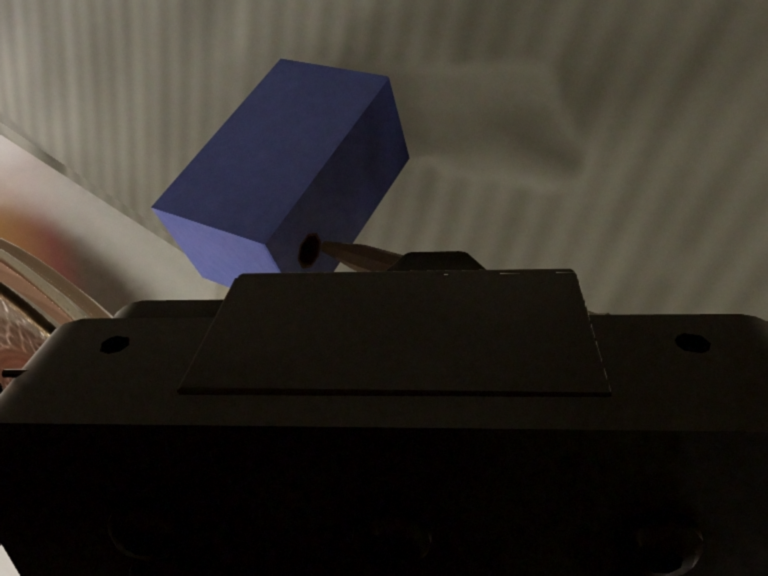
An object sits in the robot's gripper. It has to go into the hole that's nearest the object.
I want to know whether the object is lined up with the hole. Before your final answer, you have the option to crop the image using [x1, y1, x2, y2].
[270, 170, 400, 300]
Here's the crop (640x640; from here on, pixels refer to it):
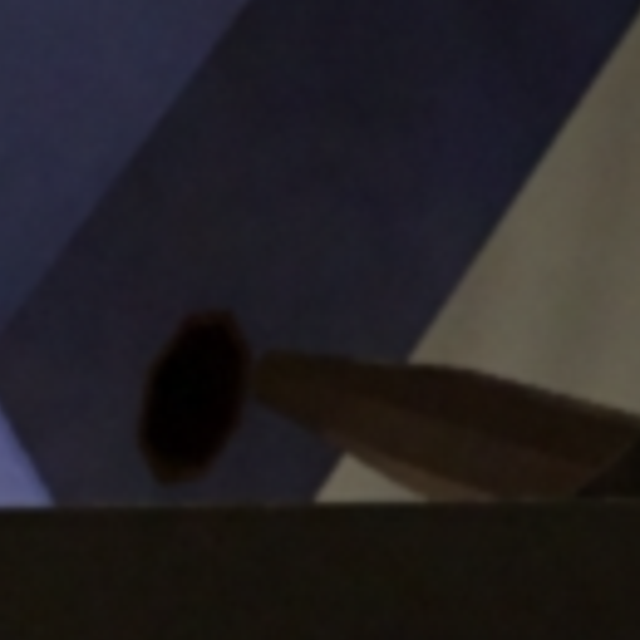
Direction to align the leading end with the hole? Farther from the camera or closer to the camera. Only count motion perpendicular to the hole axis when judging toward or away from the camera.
farther
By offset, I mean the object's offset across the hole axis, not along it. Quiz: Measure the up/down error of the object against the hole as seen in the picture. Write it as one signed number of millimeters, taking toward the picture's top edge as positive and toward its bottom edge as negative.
+2.3 mm
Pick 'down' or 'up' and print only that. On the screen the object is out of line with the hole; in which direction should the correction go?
down
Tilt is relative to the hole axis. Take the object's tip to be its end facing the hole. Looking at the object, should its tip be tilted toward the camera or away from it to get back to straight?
toward
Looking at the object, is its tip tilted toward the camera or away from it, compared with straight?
away
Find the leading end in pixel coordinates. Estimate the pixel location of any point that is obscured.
(264, 374)
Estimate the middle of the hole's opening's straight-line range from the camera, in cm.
17.9 cm
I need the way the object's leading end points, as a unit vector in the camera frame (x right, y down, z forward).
[-0.80, -0.27, 0.54]
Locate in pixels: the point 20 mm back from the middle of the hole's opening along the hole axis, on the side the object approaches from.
(507, 497)
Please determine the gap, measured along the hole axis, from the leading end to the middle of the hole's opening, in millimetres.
5.1 mm
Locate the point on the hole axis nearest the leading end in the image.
(271, 422)
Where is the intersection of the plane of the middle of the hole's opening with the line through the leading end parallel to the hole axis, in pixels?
(187, 350)
